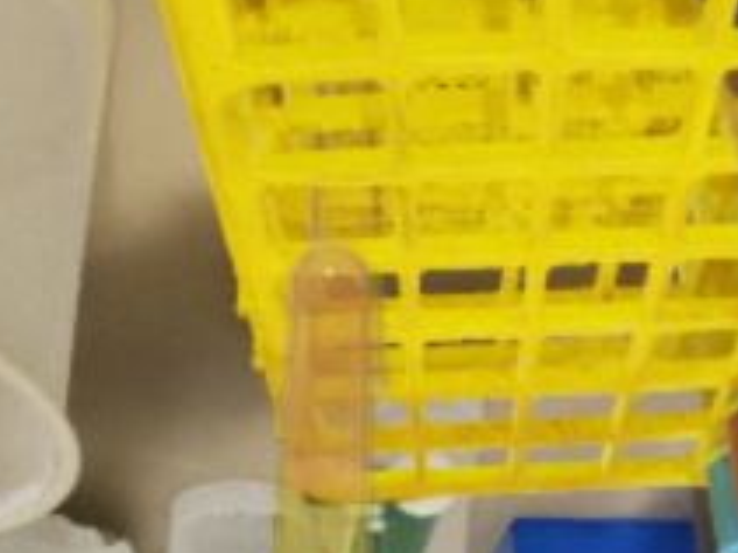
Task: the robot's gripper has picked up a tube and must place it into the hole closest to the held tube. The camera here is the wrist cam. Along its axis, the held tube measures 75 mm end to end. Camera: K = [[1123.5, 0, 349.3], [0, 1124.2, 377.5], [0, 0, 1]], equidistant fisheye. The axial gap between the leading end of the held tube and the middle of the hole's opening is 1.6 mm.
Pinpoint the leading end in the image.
(333,248)
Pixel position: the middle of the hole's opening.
(334,227)
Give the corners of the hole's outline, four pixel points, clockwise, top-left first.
(265,192), (392,185), (398,260), (281,266)
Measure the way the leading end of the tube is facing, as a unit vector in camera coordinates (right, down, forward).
[0.02, -0.85, 0.53]
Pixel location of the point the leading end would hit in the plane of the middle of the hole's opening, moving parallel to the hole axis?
(333,239)
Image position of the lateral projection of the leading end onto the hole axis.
(334,236)
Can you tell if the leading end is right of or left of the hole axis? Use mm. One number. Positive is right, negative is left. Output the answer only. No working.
0
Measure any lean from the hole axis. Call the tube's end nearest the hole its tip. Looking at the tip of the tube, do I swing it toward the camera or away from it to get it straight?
Toward
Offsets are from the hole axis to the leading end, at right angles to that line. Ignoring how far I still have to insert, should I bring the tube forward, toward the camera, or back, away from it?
I should bring it forward.
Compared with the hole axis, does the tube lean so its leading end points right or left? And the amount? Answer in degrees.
1 deg right
